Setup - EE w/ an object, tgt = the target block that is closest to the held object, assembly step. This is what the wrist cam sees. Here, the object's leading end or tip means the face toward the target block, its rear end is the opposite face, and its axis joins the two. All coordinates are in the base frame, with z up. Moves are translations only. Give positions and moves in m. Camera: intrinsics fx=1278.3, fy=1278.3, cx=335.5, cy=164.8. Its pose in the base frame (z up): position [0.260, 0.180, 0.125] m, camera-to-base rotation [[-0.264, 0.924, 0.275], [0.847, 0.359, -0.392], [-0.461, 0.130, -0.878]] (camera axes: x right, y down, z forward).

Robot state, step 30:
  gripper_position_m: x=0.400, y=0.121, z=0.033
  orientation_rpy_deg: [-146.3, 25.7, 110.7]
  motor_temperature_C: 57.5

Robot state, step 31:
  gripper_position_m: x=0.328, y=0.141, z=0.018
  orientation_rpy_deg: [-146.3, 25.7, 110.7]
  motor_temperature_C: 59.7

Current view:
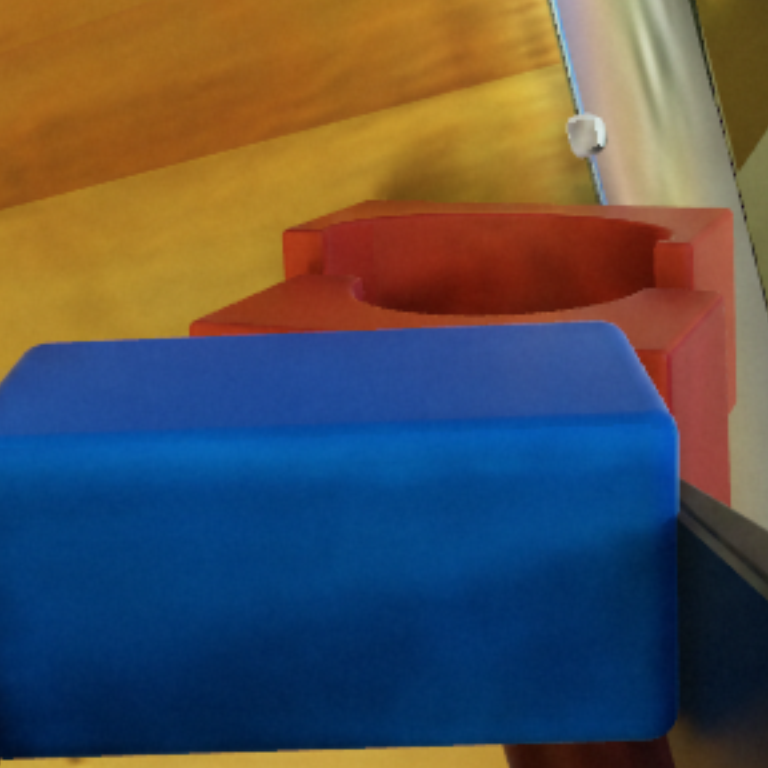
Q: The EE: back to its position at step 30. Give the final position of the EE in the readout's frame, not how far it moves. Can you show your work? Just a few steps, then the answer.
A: Now at x=0.328, y=0.141, z=0.018
Move by x=0.072, y=-0.020, z=0.015
x: 0.328 + 0.072 = 0.400
y: 0.141 - 0.020 = 0.121
z: 0.018 + 0.015 = 0.033
Final answer: x=0.400, y=0.121, z=0.033
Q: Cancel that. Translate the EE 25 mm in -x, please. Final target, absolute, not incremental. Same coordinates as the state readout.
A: x=0.303, y=0.141, z=0.018
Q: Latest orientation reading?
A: [-146.3, 25.7, 110.7]
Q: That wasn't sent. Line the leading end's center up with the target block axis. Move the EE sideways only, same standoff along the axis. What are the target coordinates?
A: x=0.333, y=0.144, z=0.018
